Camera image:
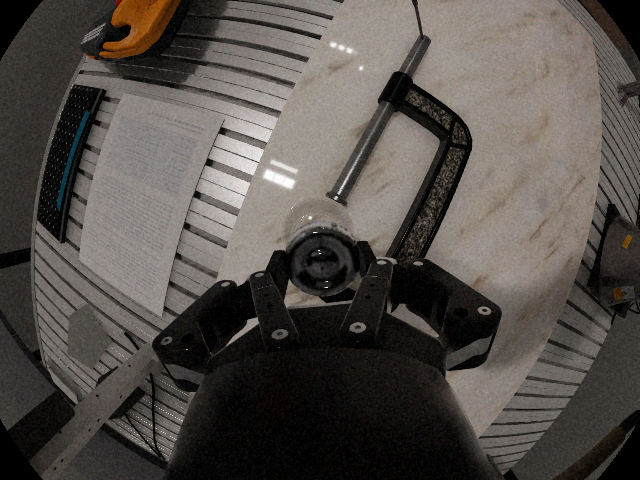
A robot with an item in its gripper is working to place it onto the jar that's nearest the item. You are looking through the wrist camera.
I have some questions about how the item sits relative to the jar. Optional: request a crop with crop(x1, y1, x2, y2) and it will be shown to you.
crop(240, 170, 390, 320)
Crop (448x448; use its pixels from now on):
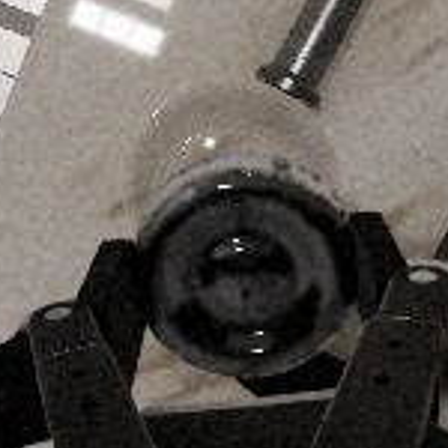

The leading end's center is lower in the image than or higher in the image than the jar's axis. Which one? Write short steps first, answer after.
Leading end at (245, 257), jar at (231, 205)
Gap along the axis ≈ 40.6 mm
Pushed straight on, it lands at (243, 230)
Its miss has a component of 24.8 px down in the image
Scale that way ≈ 3.42 px/mm
Offset = 24.8 / 3.42 = 7.3 mm
So: lower

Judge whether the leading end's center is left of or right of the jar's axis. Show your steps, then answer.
Leading end at (245, 257), jar at (231, 205)
Gap along the axis ≈ 40.6 mm
Pushed straight on, it lands at (243, 230)
Its miss has a component of 11.7 px right
Scale that way ≈ 3.45 px/mm
Offset = 11.7 / 3.45 = 3.4 mm
So: right

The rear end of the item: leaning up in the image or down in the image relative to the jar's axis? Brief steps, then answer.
Leading end at (245, 257)
10 mm back along its center line: (245, 274)
If it were straight, that would be at (246, 266)
The difference has a component of 8.6 px down in the image
At about 4.35 px/mm, that's 8.6 / 4.35 = 2.0 mm
Its rear end leans asin(2.0 / 10) = 12° that way, so its leading end points up in the image
So: down

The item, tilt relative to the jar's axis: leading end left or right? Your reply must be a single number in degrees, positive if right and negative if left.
1
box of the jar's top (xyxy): [149, 123, 313, 286]
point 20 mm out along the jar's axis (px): (231, 215)
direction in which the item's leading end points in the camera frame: [0.01, -0.32, 0.95]
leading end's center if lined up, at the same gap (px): (231, 227)
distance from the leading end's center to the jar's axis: 8.0 mm
